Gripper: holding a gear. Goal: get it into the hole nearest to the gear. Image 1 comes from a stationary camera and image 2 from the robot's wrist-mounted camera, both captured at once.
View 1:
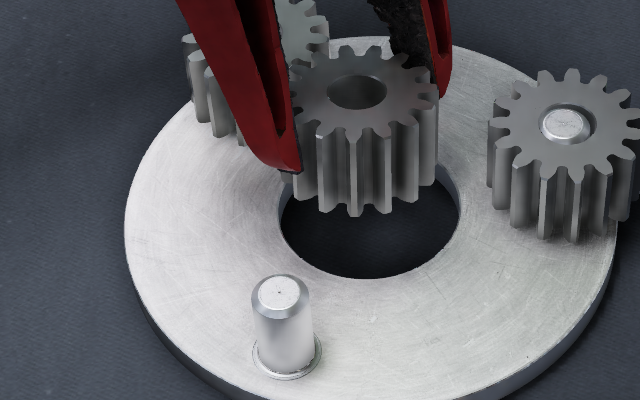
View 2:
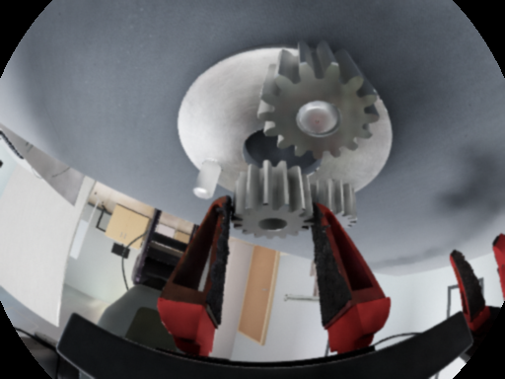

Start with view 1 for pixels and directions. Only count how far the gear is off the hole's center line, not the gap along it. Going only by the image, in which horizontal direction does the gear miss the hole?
Leftward

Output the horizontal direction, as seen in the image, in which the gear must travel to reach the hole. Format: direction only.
right

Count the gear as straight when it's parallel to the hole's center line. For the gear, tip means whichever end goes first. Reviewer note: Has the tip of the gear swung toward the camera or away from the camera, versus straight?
The tip has swung 8.9° toward the camera.

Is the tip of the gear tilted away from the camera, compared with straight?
No

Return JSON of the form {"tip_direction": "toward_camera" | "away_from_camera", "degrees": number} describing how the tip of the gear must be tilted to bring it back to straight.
{"tip_direction": "away_from_camera", "degrees": 8.9}

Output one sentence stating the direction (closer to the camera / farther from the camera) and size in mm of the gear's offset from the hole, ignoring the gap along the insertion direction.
The gear is 3.2 mm closer to the camera.

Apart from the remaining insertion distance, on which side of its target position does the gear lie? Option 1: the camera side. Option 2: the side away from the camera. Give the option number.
1

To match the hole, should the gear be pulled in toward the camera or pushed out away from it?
Pushed out

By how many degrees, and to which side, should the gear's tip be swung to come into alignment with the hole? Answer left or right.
1.8 degrees, right

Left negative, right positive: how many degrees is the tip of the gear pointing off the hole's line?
-1.8°
